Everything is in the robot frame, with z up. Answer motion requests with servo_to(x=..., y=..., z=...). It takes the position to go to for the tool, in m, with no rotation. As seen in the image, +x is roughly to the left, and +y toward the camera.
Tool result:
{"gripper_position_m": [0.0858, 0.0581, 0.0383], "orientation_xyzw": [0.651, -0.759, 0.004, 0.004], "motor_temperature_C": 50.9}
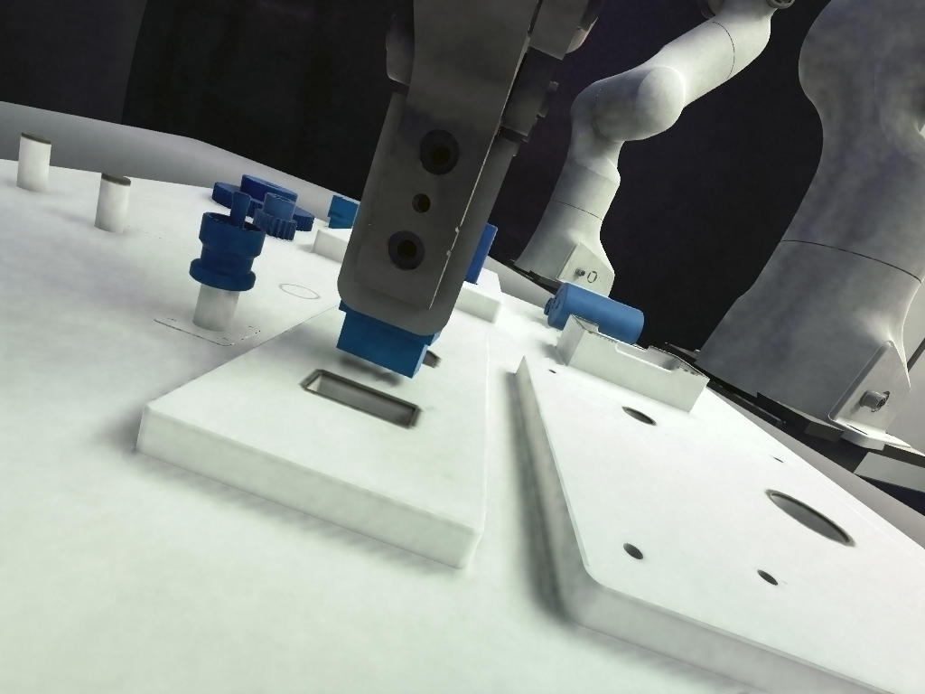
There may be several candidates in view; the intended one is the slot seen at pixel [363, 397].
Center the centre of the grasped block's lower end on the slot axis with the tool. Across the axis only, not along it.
servo_to(x=0.0869, y=0.0721, z=0.0383)
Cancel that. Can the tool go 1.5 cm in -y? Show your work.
Now at [0.0858, 0.0581, 0.0383]
Move by [0.0000, -0.0150, 0.0000]
x: 0.0858 + 0.0000 = 0.0858
y: 0.0581 - 0.0150 = 0.0431
z: 0.0383 + 0.0000 = 0.0383
Answer: servo_to(x=0.0858, y=0.0431, z=0.0383)
